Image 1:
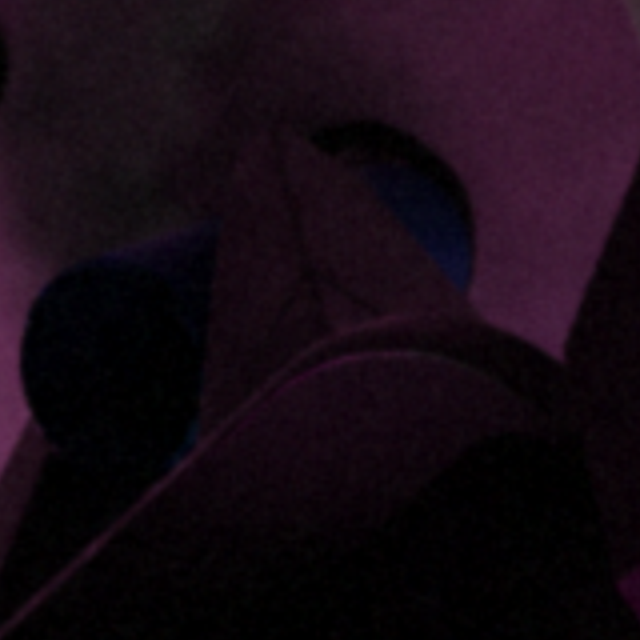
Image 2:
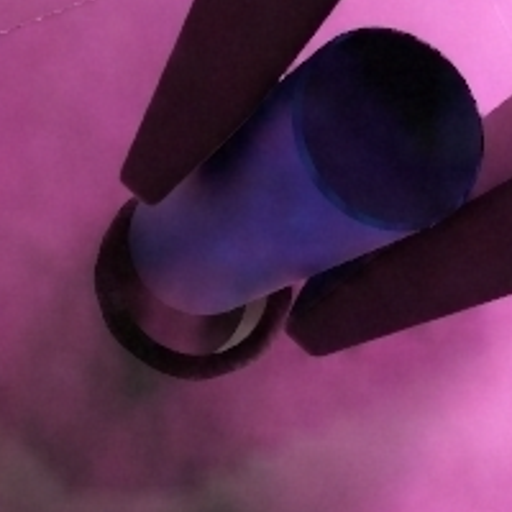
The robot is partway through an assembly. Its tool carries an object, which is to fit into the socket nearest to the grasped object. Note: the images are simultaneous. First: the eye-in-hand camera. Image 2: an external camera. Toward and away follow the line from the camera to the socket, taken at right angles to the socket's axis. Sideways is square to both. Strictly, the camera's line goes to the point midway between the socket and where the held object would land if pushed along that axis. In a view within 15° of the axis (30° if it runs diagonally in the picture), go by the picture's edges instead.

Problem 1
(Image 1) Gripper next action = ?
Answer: Move the object 0.0018 m toward the top of the picture and 0.0030 m to the far side. Then push it straight in.
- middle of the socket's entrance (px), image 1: (369, 239)
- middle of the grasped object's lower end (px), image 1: (395, 248)
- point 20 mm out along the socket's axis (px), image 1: (273, 286)
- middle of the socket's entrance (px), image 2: (198, 277)
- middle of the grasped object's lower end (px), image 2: (201, 242)
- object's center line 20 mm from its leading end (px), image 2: (262, 205)
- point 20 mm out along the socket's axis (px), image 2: (263, 242)
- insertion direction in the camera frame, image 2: [-0.51, 0.20, 0.83]
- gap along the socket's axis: 0.0019 m
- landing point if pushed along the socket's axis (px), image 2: (196, 246)
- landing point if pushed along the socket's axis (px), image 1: (403, 244)
